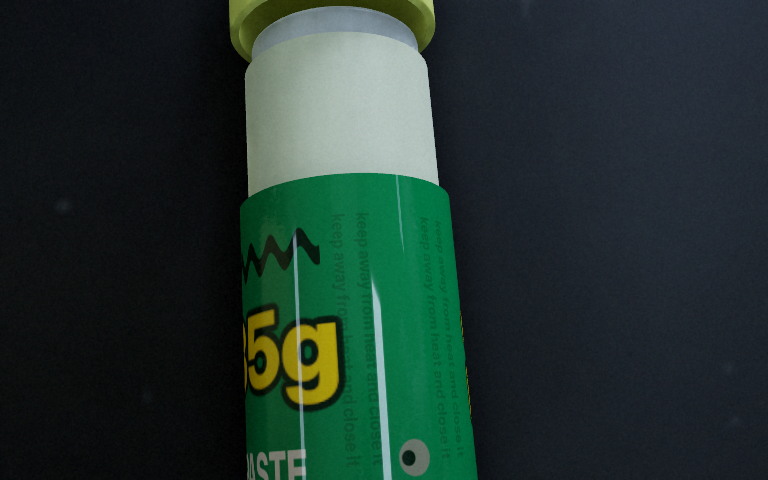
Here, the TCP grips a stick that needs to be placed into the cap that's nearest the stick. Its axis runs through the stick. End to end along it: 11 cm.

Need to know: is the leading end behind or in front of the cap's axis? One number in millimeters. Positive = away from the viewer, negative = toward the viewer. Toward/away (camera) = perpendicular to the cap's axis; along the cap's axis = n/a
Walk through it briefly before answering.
Leading end at (335, 49), cap at (333, 37)
Gap along the axis ≈ 0.9 mm
Pushed straight in, it lands at (334, 43)
Its miss has a component of 6.7 px away from the viewer
Scale that way ≈ 3.28 px/mm
Offset = 6.7 / 3.28 = 2.0 mm
=> +2.0

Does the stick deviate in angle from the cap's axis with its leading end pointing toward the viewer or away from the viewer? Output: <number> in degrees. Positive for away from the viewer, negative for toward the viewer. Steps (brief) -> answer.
If it were straight, the stick would be seen about 62° from end-on
It's seen about 61° from end-on
Its rear end leans 62 - 61 = 1° toward the viewer, so its leading end points away from the viewer
=> +1

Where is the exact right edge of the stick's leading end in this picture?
(417, 44)
